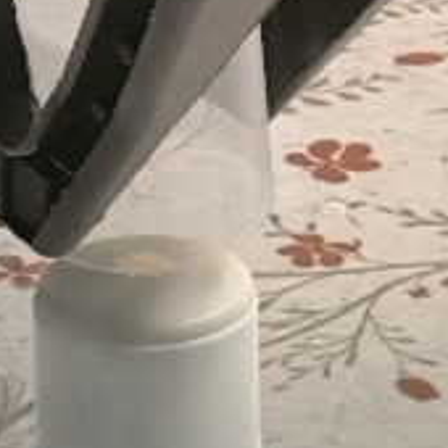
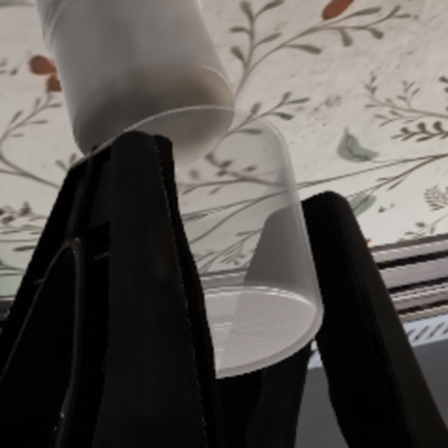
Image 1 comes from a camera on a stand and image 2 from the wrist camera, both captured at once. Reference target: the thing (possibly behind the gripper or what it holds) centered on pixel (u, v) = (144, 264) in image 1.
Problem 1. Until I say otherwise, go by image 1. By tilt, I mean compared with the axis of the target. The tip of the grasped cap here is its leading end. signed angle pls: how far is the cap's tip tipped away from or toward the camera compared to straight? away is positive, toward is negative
+8°
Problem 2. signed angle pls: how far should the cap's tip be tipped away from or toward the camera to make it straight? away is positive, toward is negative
-8°
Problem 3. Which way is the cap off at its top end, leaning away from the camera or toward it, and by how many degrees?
Toward the camera, 8°
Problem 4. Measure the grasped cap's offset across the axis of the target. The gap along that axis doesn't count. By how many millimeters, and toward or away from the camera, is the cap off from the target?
2.7 mm away from the camera.
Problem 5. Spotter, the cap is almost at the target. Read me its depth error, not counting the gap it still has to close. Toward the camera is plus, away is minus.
-2.7 mm
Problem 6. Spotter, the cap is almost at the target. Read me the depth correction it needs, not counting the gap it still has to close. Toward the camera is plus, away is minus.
+2.7 mm
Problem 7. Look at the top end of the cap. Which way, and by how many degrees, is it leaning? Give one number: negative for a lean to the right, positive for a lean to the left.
+3°
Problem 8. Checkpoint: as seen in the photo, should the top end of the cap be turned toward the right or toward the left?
right
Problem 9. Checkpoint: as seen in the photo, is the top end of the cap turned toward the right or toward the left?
left
